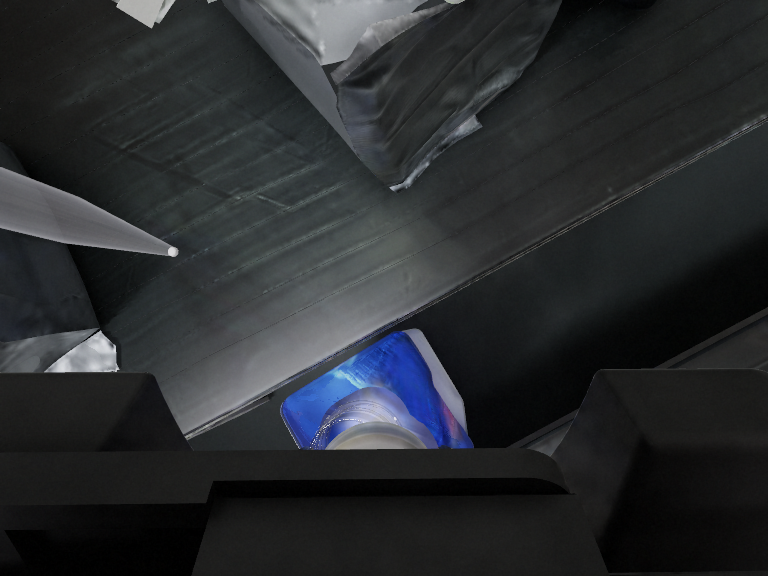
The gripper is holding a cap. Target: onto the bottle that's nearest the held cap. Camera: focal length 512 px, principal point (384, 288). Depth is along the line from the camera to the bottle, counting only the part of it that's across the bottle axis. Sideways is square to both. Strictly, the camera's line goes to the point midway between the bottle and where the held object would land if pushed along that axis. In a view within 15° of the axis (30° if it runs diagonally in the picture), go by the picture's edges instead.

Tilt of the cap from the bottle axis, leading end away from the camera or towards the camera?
Away

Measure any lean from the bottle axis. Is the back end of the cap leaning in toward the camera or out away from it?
toward

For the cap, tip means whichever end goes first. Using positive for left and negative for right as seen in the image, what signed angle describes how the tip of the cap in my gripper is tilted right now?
4.8°

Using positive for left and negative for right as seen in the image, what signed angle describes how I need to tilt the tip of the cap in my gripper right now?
-4.8°

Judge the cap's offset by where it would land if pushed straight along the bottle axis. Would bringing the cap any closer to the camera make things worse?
Yes

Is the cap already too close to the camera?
Yes
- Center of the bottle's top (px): (348, 460)
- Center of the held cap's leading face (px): (376, 485)
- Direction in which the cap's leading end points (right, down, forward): [-0.02, 0.14, 0.99]
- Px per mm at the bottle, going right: 2.6
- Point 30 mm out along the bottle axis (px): (330, 485)
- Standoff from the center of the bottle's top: 29.5 mm
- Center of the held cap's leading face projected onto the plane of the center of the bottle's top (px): (387, 460)
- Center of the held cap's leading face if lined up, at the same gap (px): (330, 484)
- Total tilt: 9.7°
